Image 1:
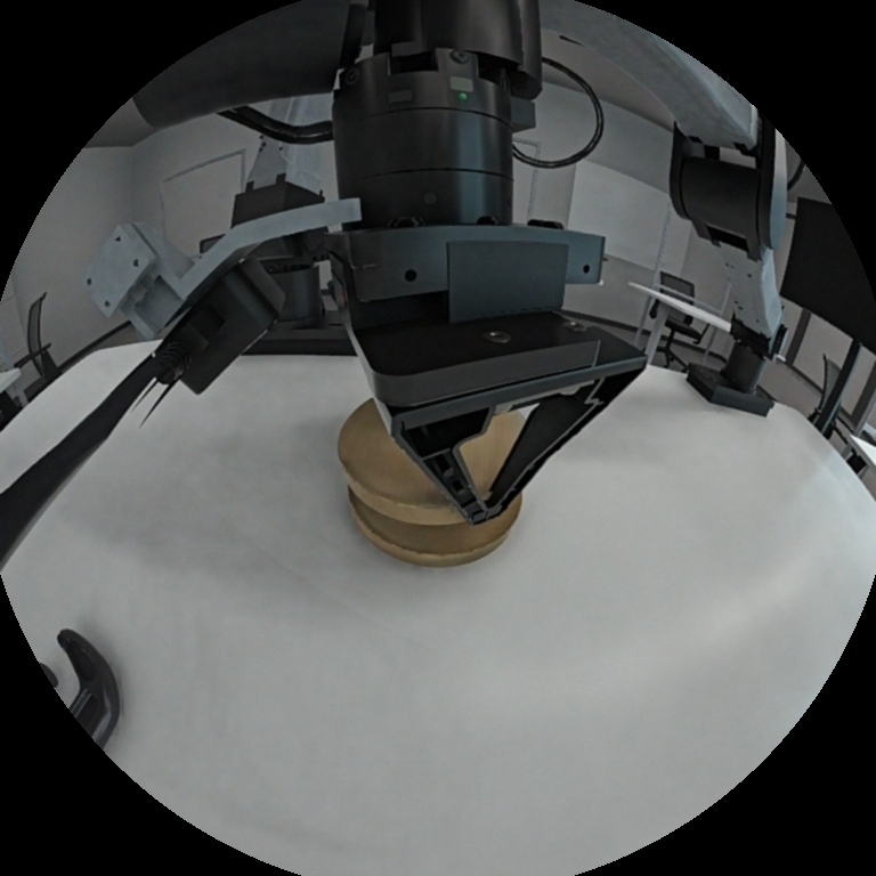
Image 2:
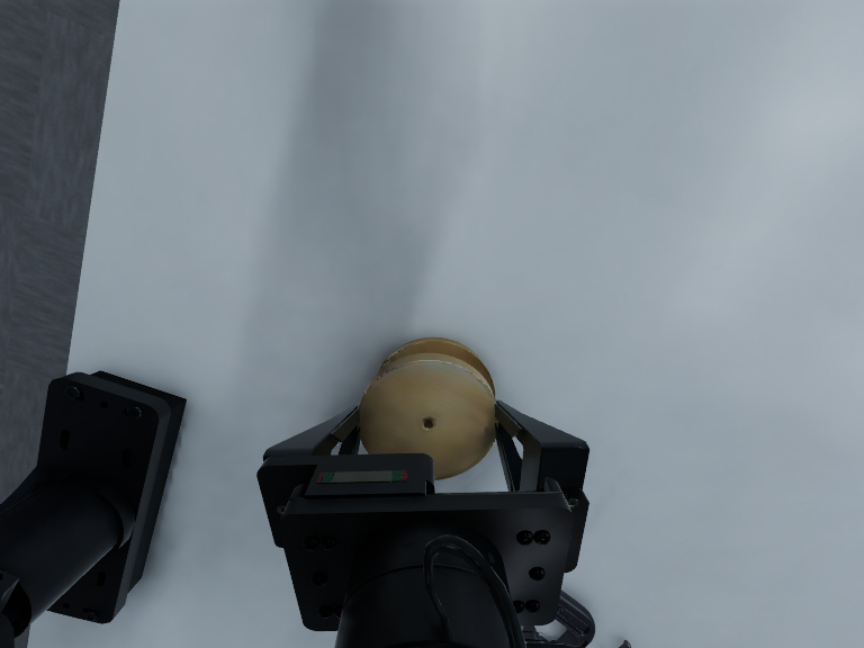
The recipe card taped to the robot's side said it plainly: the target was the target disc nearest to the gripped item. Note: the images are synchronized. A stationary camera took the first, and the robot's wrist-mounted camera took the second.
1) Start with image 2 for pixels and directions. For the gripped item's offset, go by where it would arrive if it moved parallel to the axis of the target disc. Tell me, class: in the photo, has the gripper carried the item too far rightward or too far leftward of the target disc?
It has carried it too far leftward.

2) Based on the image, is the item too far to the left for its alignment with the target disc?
Yes

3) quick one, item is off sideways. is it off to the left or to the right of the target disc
to the left

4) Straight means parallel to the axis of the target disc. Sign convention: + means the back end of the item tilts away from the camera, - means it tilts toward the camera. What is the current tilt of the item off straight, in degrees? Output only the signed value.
+6
